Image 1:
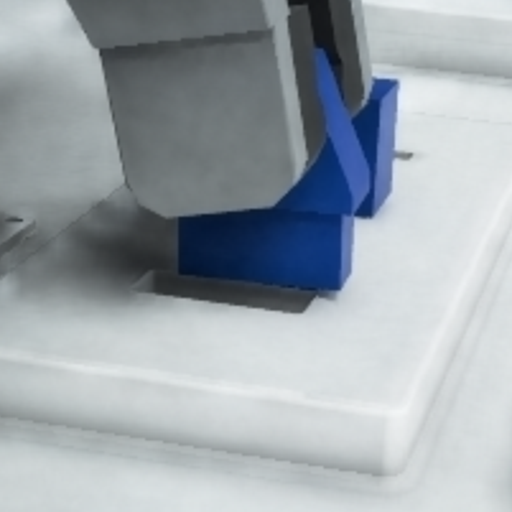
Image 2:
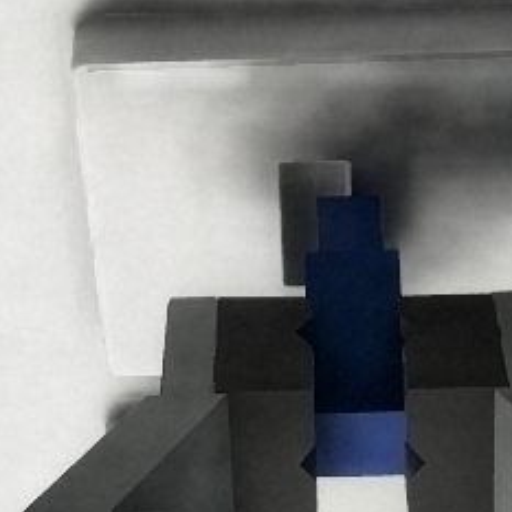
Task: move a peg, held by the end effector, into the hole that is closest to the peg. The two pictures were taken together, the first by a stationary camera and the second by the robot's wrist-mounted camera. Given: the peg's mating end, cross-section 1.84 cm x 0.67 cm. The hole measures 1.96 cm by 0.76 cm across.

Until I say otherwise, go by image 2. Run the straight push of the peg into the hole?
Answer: No. Move the peg 3.6 mm left and 3.7 mm closer to the camera. Then slide it straight in.
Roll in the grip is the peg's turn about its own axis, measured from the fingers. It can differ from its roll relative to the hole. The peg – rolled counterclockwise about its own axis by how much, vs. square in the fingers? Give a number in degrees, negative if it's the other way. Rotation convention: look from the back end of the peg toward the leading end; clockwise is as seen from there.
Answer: 0.8
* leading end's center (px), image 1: (265, 272)
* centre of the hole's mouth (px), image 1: (224, 290)
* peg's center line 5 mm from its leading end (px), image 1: (266, 230)
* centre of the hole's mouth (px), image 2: (315, 225)
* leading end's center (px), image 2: (350, 256)
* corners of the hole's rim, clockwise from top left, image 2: (278, 163), (349, 160), (351, 285), (284, 287)
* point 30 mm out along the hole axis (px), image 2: (327, 457)
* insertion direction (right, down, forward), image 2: [0.01, -0.59, 0.81]
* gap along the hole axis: 1.3 mm
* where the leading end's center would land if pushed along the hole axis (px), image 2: (350, 247)
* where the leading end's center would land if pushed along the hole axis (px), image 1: (265, 283)
